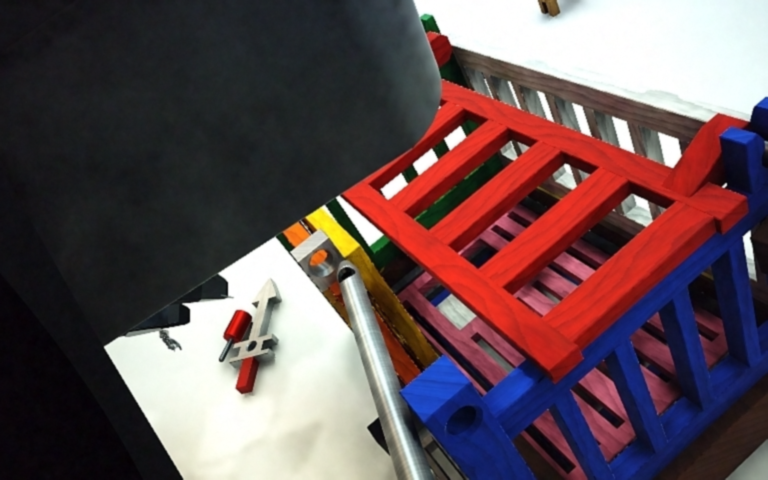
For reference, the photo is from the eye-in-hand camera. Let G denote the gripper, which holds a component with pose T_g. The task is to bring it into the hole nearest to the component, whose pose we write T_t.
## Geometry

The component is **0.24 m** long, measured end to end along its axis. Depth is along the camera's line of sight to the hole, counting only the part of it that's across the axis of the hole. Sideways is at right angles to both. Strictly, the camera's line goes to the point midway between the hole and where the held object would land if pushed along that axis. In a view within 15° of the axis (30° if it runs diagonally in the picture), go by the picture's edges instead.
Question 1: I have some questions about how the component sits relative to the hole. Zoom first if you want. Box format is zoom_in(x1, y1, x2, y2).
zoom_in(290, 200, 410, 320)
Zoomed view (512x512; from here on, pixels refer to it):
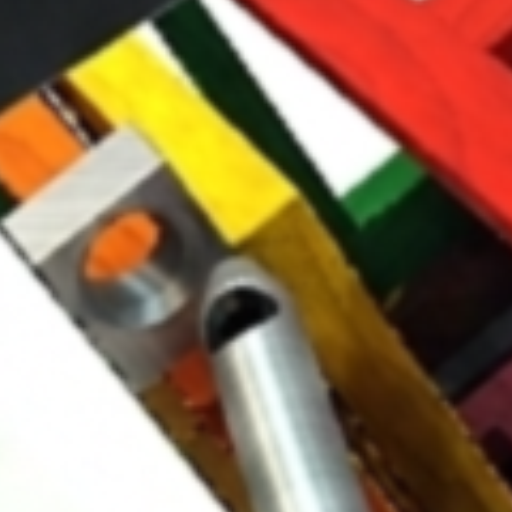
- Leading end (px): (235, 279)
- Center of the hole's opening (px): (141, 266)
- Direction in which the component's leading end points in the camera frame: [-0.23, -0.50, 0.83]

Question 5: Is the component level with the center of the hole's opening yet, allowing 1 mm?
No
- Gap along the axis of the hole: 5 mm
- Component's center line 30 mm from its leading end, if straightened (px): (402, 458)
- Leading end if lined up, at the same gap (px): (164, 292)
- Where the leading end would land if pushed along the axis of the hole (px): (211, 253)

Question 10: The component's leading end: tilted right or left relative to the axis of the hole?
Right

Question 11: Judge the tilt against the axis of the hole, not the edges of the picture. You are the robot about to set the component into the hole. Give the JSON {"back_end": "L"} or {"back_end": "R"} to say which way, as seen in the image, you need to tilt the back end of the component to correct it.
{"back_end": "R"}

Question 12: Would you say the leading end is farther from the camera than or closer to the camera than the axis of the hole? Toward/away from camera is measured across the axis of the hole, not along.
Farther
